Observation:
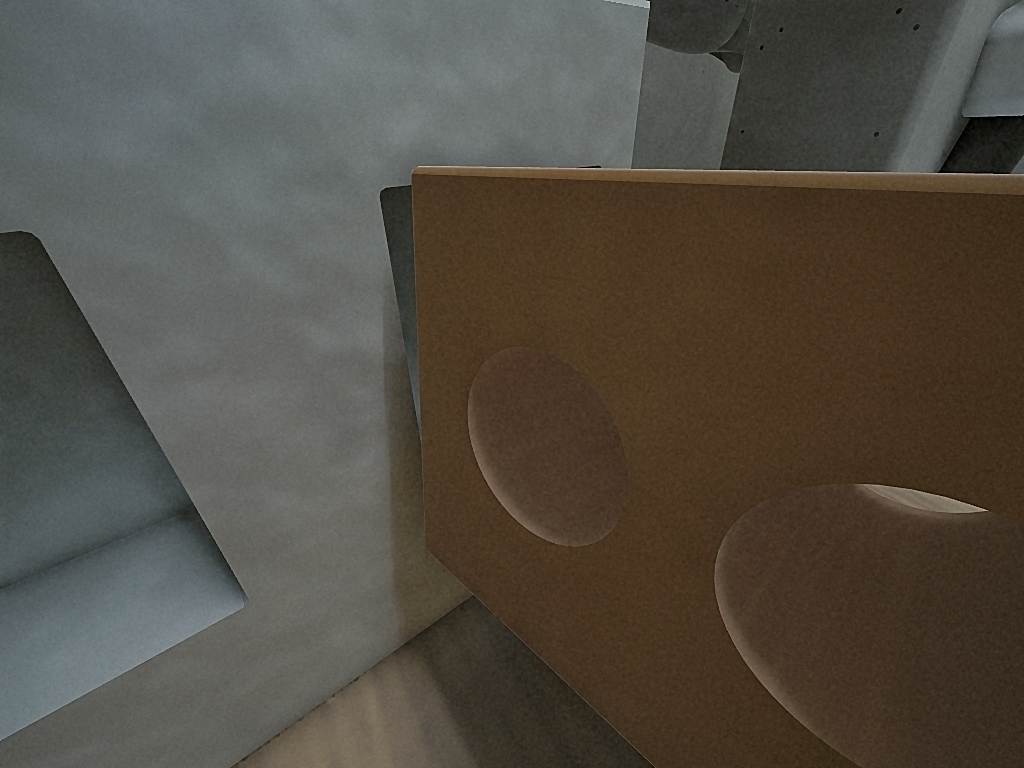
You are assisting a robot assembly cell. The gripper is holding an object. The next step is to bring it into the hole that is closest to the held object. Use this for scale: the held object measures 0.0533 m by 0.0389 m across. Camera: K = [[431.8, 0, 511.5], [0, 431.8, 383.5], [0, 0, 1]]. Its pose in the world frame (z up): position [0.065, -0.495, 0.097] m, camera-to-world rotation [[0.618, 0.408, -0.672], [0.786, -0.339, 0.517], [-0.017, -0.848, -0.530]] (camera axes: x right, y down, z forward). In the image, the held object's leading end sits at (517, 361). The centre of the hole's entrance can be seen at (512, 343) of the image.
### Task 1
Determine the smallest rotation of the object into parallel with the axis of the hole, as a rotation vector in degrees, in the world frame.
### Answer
[0, 3, -8]
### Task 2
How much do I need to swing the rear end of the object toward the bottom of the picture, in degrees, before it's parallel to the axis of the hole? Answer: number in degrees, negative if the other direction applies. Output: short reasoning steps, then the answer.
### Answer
Leading end at (517, 361)
50 mm back along its center line: (929, 524)
If it were straight, that would be at (899, 588)
The difference has a component of 73.0 px toward the top of the picture
At about 11.86 px/mm, that's 73.0 / 11.86 = 6.2 mm
Its rear end leans asin(6.2 / 50) = 7° that way, so its leading end points toward the bottom of the picture
Answer: 7
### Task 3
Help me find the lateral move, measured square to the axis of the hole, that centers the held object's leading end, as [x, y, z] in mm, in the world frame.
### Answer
[0.0, 4.2, -0.8]
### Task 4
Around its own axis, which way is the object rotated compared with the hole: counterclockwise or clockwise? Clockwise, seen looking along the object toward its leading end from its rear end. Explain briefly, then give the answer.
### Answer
Across its leading end, its midline runs from (509, 495) to (529, 177)
Matched to the hole, that would run from (523, 485) to (509, 177)
So it's rolled about 8° clockwise
Answer: Clockwise
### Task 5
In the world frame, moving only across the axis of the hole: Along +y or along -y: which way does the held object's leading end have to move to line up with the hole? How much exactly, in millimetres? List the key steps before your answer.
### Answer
Move toward the bottom of the picture ≈ -2.1 mm, along [0.00, -0.65, -0.76]
Move to the far side ≈ 3.6 mm, along [0.00, 0.76, -0.65]
y: -2.1 × -0.65 + 3.6 × 0.76 = 4.1 mm
Answer: 4.1 mm +y
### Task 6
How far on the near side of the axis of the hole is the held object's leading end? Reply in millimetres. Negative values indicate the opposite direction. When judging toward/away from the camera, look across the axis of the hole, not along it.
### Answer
3.6
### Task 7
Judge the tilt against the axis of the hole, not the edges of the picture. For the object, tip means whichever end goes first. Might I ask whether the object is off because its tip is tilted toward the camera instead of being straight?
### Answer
Yes
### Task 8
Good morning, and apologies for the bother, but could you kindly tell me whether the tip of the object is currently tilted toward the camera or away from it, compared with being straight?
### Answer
Toward
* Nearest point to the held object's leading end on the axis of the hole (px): (537, 357)
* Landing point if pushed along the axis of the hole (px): (492, 346)
